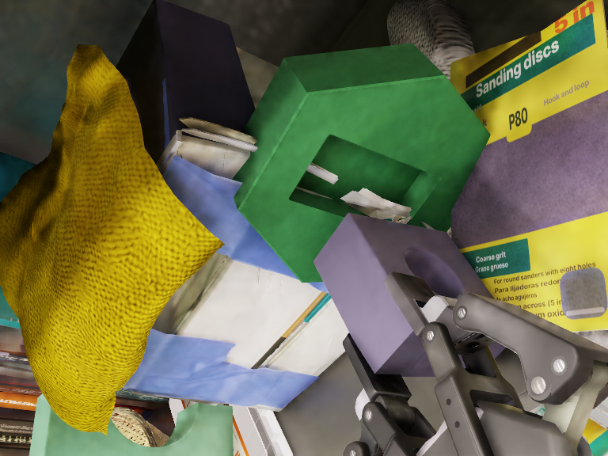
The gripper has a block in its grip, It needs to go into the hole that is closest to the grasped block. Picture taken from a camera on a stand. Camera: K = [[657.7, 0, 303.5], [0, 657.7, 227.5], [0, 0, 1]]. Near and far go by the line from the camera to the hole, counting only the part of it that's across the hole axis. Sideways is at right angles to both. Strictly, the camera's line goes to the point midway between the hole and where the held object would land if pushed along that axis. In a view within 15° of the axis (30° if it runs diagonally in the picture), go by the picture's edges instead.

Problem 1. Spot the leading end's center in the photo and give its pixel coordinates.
(381, 246)
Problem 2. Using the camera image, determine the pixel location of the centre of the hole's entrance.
(367, 188)
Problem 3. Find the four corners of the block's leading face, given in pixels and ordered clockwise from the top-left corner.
(348, 211), (446, 231), (409, 275), (312, 262)
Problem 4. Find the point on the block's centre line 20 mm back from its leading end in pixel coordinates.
(398, 272)
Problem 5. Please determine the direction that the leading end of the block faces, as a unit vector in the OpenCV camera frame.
[-0.36, -0.68, 0.64]
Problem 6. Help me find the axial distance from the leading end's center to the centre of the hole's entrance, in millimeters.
18.0
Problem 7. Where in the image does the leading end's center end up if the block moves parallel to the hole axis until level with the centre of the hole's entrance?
(369, 226)
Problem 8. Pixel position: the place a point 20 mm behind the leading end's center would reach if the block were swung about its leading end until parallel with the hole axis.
(396, 270)
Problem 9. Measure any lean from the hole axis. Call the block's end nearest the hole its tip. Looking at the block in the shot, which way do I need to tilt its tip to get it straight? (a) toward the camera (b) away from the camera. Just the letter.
b
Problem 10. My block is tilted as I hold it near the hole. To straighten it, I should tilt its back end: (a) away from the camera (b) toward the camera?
b
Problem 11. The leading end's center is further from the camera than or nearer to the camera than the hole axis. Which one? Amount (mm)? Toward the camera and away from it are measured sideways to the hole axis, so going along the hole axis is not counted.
25.8 mm further
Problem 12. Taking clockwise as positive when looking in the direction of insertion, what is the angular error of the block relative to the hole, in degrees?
-1.9°
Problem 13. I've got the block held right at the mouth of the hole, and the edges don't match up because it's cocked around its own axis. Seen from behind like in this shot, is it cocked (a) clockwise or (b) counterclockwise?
b
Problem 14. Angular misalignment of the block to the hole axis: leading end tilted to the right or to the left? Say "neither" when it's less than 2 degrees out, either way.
neither
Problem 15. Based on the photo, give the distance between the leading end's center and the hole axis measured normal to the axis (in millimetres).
27.6
